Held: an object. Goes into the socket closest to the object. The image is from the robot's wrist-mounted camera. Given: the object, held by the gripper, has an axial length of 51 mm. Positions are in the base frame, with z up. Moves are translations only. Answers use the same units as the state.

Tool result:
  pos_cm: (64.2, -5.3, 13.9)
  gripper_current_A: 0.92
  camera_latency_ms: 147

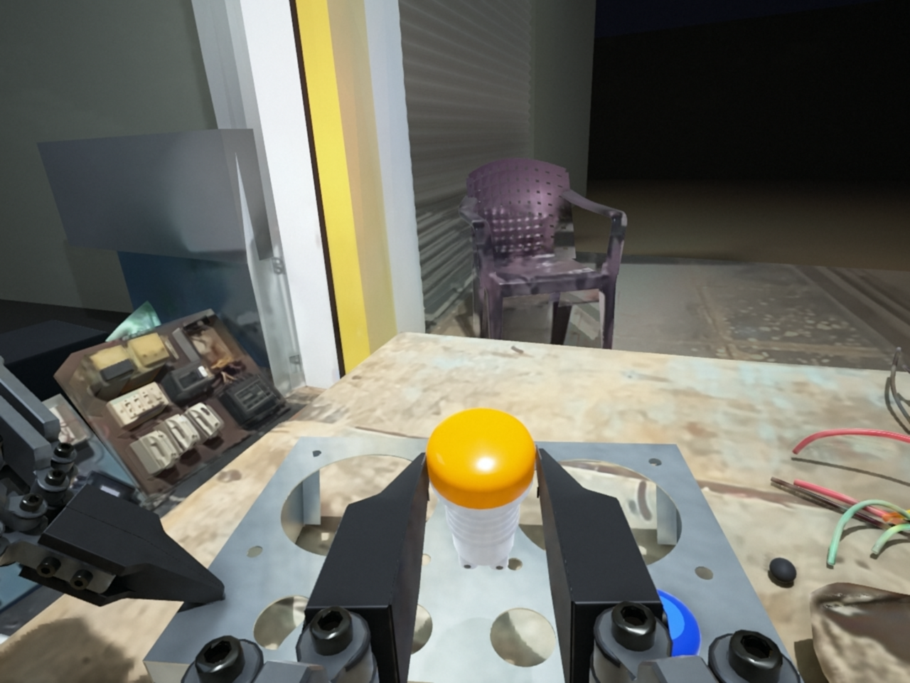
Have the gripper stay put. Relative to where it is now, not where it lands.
(0.0, 0.0, 0.0)
